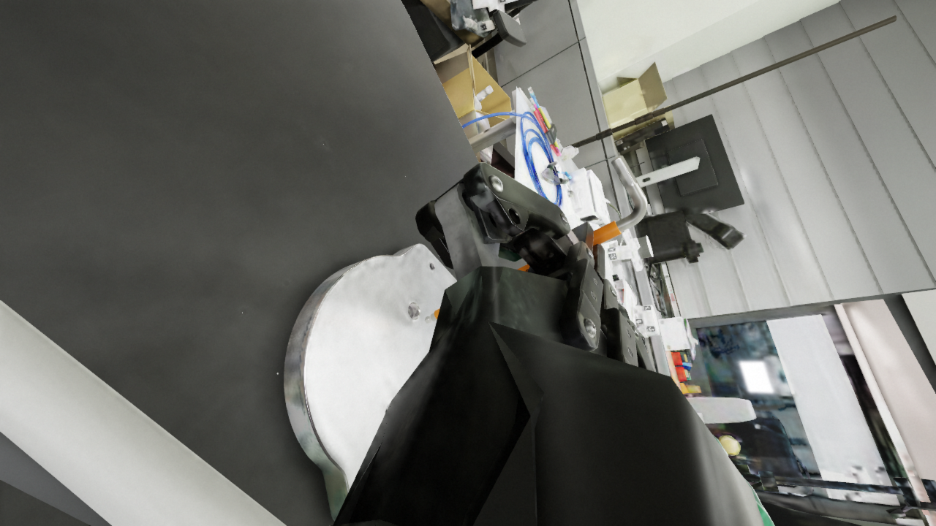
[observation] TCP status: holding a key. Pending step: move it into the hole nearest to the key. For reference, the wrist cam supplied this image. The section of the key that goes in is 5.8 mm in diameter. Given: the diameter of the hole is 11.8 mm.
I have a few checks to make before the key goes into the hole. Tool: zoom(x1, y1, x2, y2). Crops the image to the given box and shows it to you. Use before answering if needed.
zoom(370, 260, 470, 360)
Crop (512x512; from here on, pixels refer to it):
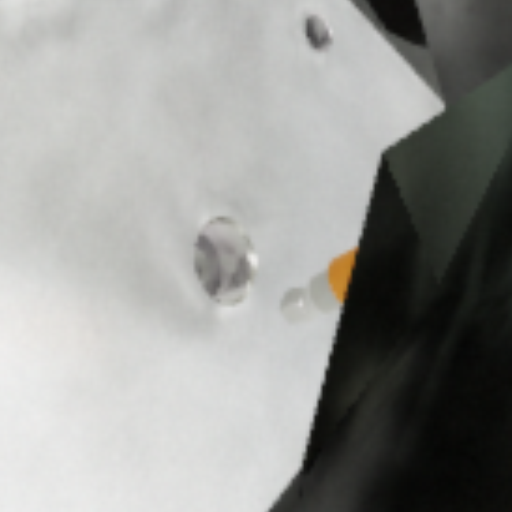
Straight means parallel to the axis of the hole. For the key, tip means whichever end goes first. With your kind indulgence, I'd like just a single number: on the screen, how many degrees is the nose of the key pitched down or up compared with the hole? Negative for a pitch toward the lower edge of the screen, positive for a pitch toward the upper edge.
-12°
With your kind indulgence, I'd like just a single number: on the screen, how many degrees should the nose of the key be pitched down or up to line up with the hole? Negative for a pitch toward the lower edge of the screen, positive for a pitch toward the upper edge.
+12°
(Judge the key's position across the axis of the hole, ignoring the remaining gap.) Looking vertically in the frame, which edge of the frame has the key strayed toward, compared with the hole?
The bottom edge
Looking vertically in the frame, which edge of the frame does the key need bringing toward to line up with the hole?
The top edge
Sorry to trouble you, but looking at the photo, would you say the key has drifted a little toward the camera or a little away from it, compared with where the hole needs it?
toward
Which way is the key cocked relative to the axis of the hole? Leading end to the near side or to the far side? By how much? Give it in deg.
Unclear from this view: probably between 4° to the near side and 24° to the far side. A closer look or another angle would help.
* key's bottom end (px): (289, 310)
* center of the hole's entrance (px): (226, 261)
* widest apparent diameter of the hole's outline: 81 px
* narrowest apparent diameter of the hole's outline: 55 px
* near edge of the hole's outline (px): (197, 266)
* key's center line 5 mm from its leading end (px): (314, 298)
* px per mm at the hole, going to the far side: 4.7
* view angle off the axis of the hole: 48°
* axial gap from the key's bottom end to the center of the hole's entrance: 12 mm
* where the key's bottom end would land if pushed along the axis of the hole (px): (225, 323)
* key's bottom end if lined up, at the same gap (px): (289, 247)
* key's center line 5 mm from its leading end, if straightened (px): (316, 305)
